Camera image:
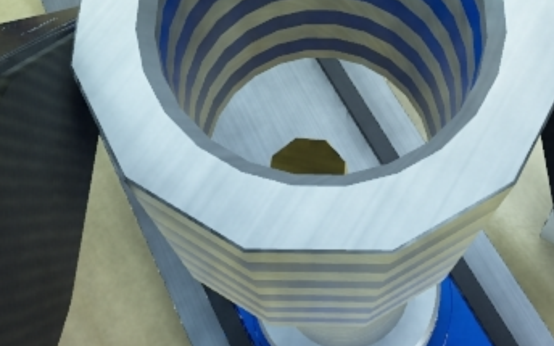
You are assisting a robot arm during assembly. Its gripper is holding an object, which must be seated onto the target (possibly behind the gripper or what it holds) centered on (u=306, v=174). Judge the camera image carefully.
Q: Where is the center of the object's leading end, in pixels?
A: (319, 160)

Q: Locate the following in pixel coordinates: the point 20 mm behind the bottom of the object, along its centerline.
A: (320, 107)

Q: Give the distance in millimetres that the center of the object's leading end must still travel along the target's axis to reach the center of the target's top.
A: 4.5 mm

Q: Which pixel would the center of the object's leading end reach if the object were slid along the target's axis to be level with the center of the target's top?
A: (322, 171)

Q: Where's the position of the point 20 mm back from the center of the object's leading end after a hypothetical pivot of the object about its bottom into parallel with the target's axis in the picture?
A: (302, 103)

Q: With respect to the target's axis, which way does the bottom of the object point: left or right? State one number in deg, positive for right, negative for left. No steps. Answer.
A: -5

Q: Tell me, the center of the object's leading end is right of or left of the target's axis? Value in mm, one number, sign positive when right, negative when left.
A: +2.4

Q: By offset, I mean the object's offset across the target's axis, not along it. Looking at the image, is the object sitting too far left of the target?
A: No

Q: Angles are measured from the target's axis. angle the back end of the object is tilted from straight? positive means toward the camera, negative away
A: +3°

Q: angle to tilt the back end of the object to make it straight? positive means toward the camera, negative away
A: -3°
